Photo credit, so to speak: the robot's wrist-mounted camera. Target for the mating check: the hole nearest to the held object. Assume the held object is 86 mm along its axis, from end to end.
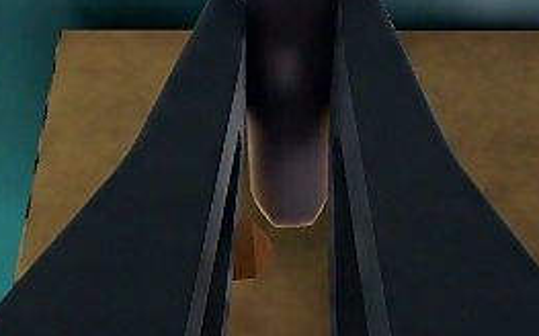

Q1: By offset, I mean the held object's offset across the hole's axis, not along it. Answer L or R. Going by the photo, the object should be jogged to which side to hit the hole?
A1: L

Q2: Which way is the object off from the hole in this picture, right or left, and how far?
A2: Right, 8 mm

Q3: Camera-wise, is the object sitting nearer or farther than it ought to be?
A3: nearer

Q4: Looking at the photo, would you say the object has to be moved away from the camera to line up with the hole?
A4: Yes
